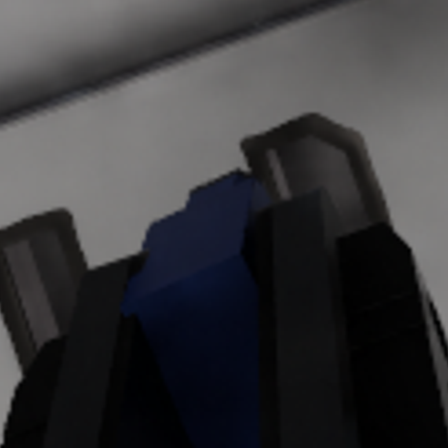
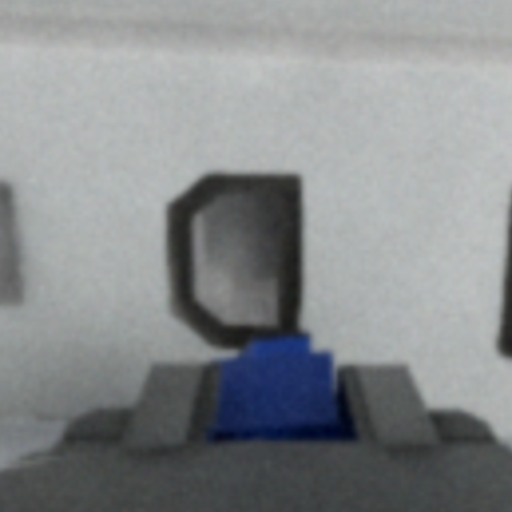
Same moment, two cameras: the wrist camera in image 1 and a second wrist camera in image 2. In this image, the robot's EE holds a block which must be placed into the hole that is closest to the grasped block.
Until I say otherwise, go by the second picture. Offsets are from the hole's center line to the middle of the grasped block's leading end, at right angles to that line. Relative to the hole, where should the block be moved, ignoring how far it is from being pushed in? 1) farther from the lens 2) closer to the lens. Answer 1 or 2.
2
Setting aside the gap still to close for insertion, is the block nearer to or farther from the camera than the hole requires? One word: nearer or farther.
farther
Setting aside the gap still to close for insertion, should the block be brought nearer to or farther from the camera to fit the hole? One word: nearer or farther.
nearer
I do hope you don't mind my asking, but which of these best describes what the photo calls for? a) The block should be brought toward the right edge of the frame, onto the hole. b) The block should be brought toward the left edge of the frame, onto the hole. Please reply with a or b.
b
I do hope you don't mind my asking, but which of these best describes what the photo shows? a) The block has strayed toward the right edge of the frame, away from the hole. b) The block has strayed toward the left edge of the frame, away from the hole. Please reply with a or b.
a
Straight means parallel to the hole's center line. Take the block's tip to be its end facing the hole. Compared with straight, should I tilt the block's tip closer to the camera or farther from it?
Closer to the camera.
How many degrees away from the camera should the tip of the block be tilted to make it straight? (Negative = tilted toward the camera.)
-11°
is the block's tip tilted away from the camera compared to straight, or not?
yes
